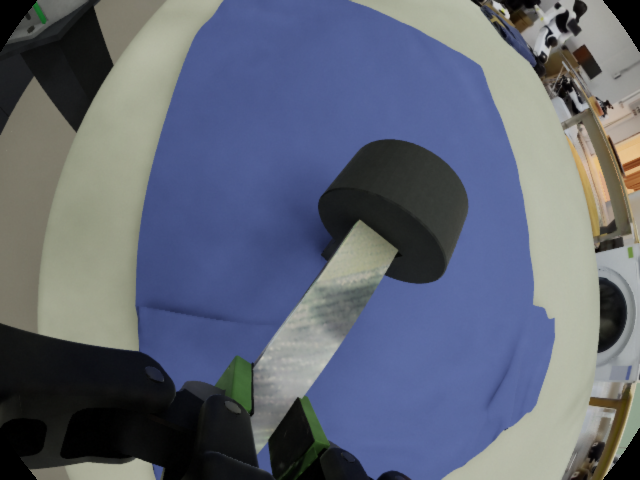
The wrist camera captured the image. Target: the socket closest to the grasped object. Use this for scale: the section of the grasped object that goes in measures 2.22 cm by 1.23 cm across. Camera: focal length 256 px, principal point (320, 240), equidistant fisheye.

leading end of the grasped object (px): (374, 238)
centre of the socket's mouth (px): (377, 243)
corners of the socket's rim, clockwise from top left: (353, 230), (365, 223), (403, 256), (387, 259)
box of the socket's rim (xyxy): [353, 223, 403, 259]
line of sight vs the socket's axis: 63.7°
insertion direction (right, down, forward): [0.56, -0.76, 0.34]
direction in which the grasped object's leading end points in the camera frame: [0.56, -0.76, 0.32]
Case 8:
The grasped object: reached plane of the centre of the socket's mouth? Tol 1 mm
yes
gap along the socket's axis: 0.5 mm
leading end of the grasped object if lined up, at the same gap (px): (377, 243)
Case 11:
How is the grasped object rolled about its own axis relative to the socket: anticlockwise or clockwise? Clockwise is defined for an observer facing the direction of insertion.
anticlockwise
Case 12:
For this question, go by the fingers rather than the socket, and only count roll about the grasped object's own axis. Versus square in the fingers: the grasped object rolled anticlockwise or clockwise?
anticlockwise
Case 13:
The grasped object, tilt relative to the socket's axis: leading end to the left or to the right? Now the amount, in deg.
0.5° right
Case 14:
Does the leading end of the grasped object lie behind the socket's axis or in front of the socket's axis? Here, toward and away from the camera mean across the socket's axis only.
in front
